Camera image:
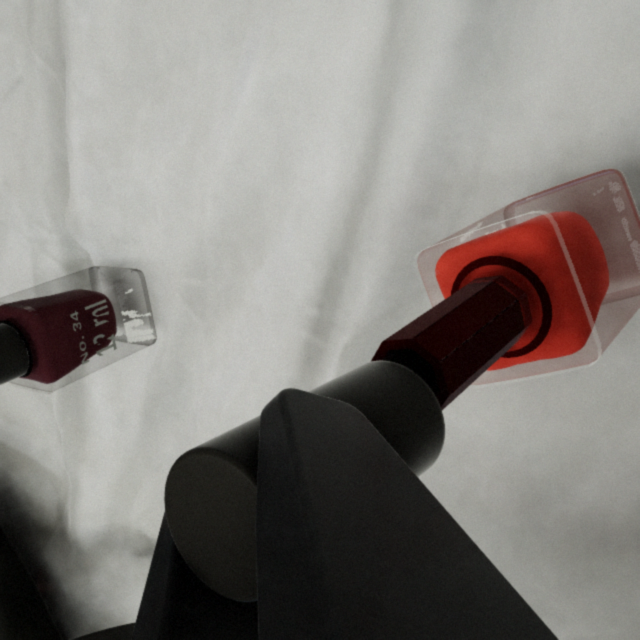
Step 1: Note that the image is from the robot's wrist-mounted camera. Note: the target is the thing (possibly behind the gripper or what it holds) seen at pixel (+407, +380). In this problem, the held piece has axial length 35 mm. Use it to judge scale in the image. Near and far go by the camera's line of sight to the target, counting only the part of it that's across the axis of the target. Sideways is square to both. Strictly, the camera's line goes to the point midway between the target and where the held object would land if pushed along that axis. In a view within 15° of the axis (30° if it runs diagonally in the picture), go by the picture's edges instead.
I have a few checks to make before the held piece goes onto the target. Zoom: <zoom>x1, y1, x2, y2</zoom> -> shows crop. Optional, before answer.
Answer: <zoom>110, 260, 490, 640</zoom>
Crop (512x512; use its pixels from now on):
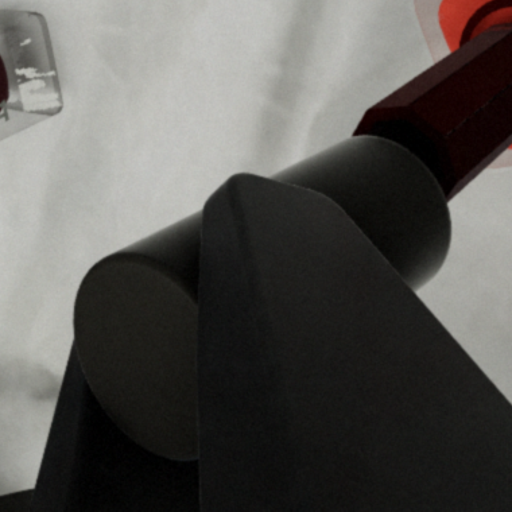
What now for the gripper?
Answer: Tilt the held piece's back end 5° toward the bottom of the picture and 4° away from the viewer, pivoting on its leading end. Shift the held piece 2.7 mm toward the top of the picture and 3.5 mm toward the viewer. Then slide it straight on.
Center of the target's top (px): (401, 161)
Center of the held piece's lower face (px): (378, 214)
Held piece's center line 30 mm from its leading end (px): (186, 335)
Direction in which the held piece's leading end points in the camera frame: [0.58, -0.22, 0.78]
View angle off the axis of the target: 38°
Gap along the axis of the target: 3.9 mm
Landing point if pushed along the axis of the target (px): (397, 198)
